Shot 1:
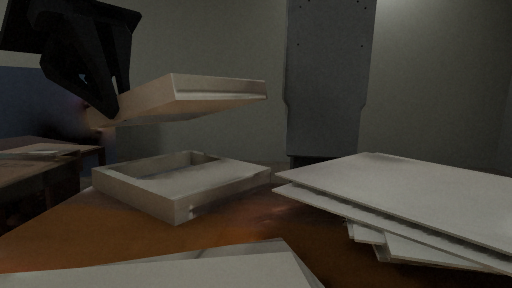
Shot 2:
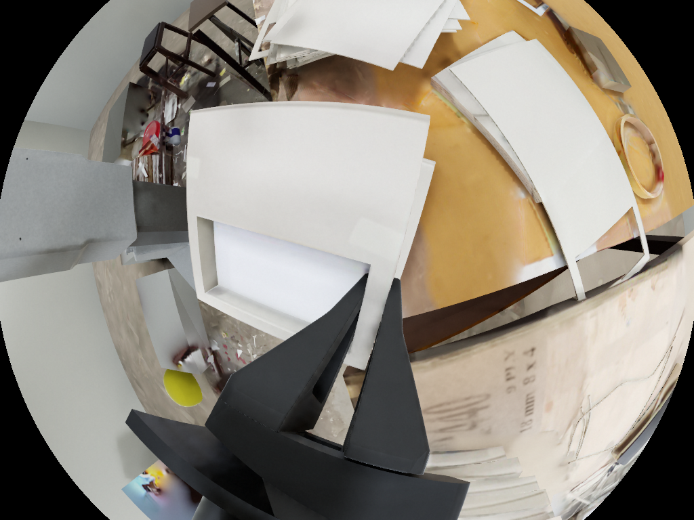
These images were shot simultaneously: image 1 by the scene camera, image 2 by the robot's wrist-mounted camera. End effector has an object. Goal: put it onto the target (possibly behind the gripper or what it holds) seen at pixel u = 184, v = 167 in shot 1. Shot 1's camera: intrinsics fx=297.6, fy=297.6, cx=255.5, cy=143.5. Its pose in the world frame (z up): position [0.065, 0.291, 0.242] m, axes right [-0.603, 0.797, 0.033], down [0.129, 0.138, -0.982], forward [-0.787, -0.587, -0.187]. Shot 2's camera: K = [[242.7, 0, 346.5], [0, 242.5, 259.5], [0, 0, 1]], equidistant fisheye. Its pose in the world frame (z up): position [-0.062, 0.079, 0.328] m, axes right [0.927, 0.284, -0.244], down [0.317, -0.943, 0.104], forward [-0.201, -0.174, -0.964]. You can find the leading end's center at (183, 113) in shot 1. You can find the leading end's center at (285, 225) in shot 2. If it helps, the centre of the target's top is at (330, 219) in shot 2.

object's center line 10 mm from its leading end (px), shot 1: (181, 102)
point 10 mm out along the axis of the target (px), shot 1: (184, 157)
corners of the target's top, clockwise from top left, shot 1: (90, 168), (190, 149), (271, 167), (174, 201)
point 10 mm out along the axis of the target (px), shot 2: (325, 219)
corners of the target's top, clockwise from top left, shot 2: (285, 130), (436, 161), (383, 326), (247, 271)
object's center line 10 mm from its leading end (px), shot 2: (275, 230)
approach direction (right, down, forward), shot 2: [0.24, -0.10, 0.96]
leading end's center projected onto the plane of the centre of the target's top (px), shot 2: (320, 227)
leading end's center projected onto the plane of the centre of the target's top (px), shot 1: (184, 165)
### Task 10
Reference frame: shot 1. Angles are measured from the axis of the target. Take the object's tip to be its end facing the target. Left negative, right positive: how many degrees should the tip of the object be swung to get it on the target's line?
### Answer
-10°
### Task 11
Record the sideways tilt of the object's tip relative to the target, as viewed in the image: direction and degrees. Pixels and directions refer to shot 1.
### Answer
Right, 10°
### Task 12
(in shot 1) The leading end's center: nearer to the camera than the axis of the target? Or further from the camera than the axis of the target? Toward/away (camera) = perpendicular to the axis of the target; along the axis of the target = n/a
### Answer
further
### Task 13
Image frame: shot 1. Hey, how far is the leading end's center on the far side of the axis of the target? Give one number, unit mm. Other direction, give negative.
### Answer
9
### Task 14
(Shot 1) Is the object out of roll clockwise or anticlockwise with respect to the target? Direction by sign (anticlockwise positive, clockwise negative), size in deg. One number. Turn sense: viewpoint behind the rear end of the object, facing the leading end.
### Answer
3
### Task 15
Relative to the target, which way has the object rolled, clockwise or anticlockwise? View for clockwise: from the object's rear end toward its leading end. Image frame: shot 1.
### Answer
anticlockwise
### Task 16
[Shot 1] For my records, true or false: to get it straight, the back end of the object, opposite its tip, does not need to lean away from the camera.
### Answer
True
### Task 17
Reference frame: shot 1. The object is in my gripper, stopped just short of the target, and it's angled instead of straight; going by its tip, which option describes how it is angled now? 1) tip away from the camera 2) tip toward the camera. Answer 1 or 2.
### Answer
2
